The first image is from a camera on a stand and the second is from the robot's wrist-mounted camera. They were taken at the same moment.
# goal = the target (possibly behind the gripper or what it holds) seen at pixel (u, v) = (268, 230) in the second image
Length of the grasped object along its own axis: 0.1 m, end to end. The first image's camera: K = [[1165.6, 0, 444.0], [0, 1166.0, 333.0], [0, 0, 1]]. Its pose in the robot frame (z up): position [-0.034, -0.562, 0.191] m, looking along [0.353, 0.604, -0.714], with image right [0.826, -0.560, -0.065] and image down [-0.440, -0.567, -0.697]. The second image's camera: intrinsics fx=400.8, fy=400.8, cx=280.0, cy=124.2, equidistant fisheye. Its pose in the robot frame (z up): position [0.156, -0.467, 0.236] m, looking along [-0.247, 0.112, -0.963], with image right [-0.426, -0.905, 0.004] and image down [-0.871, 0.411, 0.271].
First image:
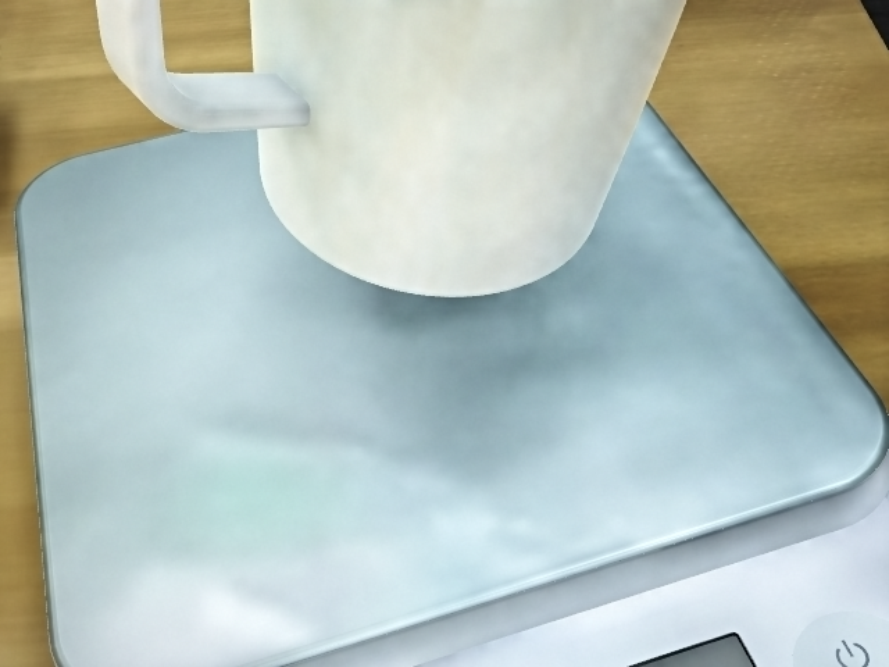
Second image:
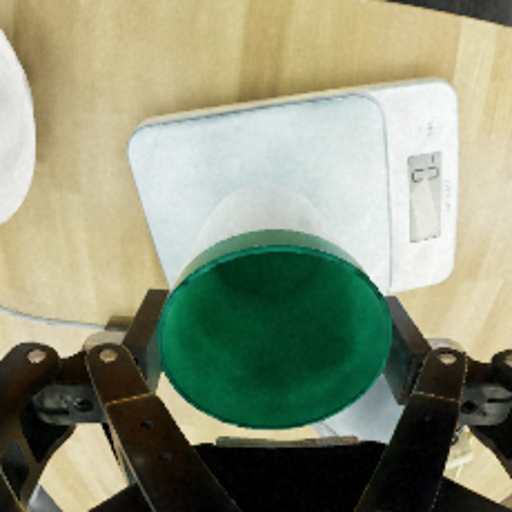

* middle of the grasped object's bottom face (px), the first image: (430, 179)
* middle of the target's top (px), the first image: (397, 290)
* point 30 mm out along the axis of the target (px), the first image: (382, 174)
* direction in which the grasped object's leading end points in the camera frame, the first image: [-0.14, 0.66, 0.74]
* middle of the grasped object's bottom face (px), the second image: (264, 241)
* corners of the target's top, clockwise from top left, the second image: (119, 129), (382, 90), (392, 303), (183, 327)
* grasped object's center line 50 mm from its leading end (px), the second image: (268, 283)
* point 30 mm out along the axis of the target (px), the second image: (266, 258)
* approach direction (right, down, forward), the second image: [0.00, -0.27, 0.96]
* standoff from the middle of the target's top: 26.3 mm
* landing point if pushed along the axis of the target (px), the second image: (265, 217)
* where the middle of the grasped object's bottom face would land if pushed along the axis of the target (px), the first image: (440, 280)
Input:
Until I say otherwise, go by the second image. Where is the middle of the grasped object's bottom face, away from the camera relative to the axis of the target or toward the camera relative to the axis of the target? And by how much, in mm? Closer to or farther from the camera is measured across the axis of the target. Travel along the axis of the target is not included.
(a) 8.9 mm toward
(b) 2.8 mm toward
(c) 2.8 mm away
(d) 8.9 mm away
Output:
a
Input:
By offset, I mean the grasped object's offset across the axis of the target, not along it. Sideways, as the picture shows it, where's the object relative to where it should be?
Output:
Too far left
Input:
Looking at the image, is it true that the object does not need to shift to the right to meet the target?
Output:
No
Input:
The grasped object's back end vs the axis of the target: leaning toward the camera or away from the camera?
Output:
toward
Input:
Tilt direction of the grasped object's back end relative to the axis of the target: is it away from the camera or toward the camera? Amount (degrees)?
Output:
toward, 11°
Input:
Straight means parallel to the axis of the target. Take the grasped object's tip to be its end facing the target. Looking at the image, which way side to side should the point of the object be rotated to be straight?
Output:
Right
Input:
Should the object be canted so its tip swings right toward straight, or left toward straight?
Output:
Right
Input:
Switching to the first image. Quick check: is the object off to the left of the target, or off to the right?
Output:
It's off to the right.
